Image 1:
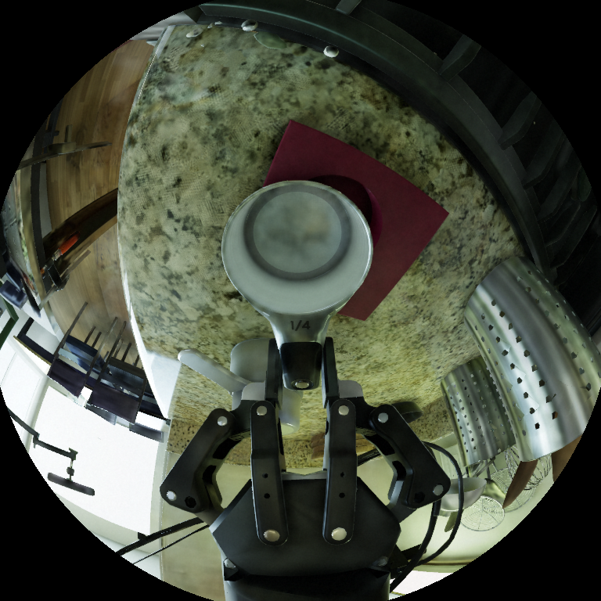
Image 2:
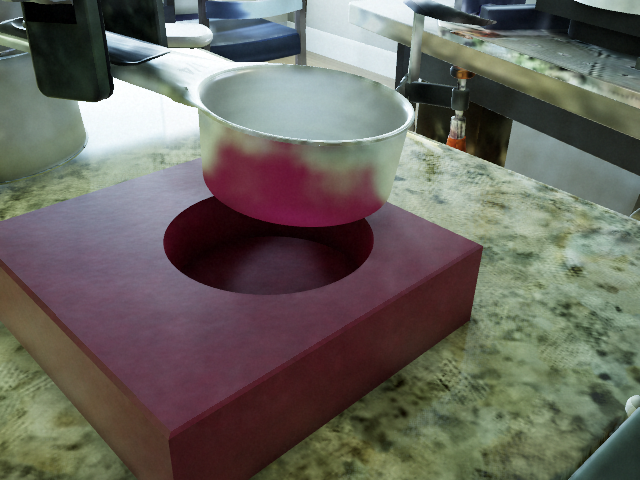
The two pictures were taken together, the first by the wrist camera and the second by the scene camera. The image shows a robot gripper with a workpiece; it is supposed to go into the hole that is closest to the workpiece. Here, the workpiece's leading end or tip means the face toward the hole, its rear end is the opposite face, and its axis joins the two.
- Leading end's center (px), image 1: [297, 234]
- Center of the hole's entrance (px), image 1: [330, 228]
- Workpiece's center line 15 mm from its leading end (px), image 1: [297, 247]
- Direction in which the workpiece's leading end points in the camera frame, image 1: [-0.01, -0.63, 0.78]
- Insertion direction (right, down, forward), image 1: [-0.03, -0.68, 0.73]
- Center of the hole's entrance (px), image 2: [269, 233]
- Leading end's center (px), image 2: [297, 182]
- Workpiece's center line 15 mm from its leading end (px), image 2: [301, 134]
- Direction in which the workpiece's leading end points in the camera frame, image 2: [-0.10, 0.85, 0.52]
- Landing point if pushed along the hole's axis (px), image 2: [297, 207]
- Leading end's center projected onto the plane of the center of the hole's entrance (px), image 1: [297, 228]

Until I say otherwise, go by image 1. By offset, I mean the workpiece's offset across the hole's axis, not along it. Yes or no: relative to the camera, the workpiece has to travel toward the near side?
No

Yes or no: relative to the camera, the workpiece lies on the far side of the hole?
No

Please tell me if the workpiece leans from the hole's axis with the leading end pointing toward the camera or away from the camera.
Away

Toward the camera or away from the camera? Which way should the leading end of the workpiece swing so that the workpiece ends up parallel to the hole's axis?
Toward

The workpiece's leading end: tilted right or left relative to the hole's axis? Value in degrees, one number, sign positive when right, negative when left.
0

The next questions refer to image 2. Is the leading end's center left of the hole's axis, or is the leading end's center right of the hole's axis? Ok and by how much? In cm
0.78 cm right

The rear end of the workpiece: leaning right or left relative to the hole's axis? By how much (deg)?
4° right

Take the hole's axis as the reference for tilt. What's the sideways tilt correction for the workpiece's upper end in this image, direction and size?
Left, 4°
